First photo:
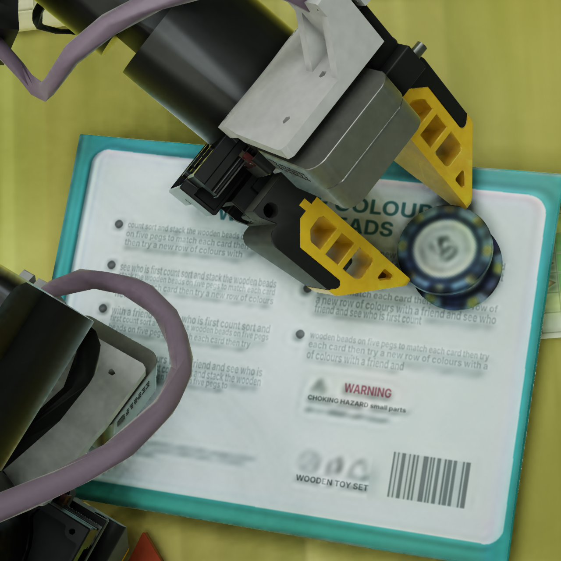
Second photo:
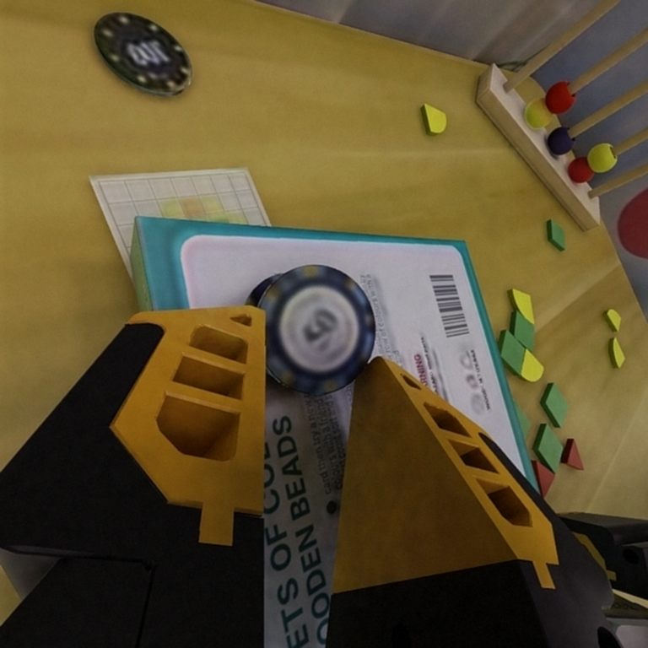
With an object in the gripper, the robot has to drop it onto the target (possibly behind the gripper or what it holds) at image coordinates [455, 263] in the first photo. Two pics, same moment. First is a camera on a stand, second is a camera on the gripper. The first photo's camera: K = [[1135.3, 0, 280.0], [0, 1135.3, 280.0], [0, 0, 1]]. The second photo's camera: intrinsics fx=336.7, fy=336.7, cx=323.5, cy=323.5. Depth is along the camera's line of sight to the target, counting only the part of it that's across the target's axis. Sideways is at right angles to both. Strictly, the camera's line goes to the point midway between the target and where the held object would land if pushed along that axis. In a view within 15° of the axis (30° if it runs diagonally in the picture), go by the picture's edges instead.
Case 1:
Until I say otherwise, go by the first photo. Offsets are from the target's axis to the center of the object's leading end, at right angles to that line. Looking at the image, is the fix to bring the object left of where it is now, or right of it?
The fix is to bring it right.

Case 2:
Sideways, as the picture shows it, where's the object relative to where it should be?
Too far left

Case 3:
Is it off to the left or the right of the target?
left

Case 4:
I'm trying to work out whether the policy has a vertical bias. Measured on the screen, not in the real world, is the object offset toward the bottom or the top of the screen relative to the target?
Top

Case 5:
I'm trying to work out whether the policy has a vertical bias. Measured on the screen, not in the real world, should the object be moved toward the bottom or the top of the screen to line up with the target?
Bottom

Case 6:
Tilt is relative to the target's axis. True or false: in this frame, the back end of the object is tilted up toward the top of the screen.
True

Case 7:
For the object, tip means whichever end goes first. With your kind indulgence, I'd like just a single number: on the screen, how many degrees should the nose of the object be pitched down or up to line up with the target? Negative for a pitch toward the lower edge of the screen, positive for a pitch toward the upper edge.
+12°

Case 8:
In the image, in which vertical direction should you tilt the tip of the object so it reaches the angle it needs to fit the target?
Up

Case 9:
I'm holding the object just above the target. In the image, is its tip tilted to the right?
Yes
